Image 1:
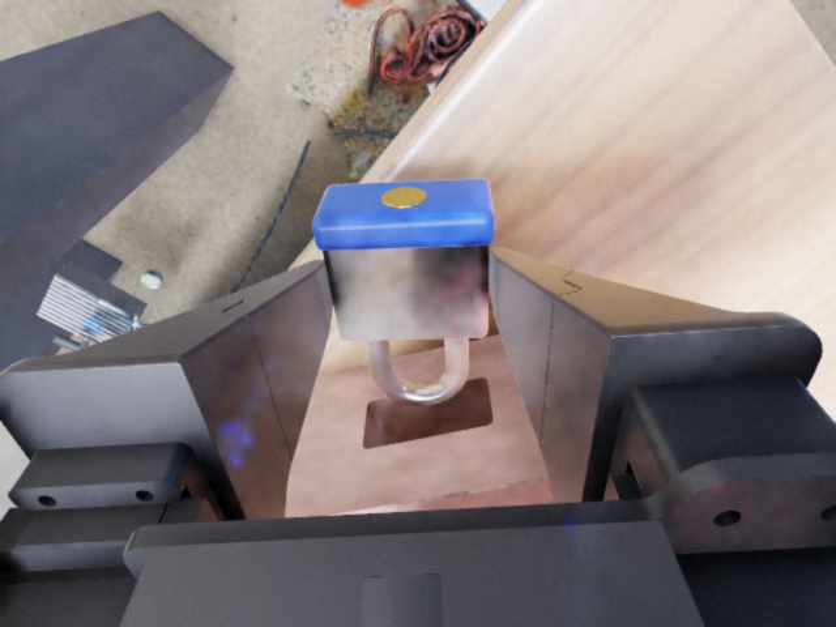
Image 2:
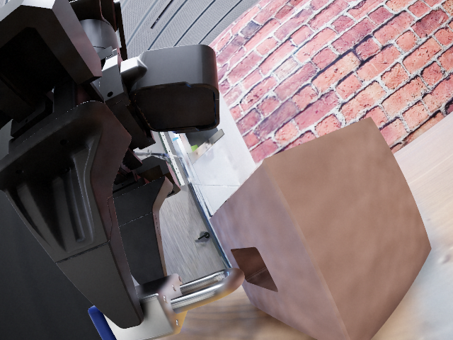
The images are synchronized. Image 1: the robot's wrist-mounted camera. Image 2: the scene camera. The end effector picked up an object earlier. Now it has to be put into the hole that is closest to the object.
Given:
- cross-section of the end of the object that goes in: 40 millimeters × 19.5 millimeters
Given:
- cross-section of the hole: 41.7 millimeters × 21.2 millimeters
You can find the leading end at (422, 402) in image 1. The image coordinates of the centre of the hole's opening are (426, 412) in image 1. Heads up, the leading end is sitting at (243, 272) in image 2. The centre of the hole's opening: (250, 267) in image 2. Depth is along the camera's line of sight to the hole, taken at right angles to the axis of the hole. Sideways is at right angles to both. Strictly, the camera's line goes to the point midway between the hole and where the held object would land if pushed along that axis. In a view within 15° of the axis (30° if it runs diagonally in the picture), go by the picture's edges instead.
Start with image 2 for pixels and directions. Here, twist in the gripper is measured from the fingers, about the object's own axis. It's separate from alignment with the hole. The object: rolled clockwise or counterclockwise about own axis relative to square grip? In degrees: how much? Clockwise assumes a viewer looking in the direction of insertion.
Clockwise, 4 degrees
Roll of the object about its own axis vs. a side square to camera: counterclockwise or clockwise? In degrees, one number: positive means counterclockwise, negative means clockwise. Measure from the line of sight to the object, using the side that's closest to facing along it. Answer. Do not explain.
-15
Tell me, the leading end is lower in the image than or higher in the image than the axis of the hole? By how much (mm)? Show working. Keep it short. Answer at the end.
Leading end at (243, 272), hole at (250, 267)
Gap along the axis ≈ 4.0 mm
Pushed straight in, it lands at (251, 268)
Its miss has a component of 1.3 px down in the image
Scale that way ≈ 2.07 px/mm
Offset = 1.3 / 2.07 = 0.6 mm
Final answer: Lower, 0.6 mm
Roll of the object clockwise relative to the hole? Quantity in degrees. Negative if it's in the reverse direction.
3
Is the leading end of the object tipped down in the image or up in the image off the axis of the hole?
Down
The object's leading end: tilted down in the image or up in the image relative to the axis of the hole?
Down
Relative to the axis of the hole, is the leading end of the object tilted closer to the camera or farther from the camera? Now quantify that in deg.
Closer, 12 degrees
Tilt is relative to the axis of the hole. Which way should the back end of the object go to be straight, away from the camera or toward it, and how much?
Toward the camera, 12 degrees.
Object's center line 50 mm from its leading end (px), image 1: (410, 269)
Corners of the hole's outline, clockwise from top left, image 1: (367, 401), (487, 376), (493, 424), (361, 450)
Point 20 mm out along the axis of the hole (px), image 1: (408, 366)
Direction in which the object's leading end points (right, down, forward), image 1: [0.07, 0.79, 0.61]
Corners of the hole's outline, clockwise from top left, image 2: (229, 249), (256, 246), (279, 293), (246, 281)
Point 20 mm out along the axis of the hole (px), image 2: (212, 287)
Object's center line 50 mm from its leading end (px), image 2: (148, 307)
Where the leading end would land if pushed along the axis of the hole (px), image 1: (425, 411)
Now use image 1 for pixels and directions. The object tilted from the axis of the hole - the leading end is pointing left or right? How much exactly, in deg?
Left, 12 degrees
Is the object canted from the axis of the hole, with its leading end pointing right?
No
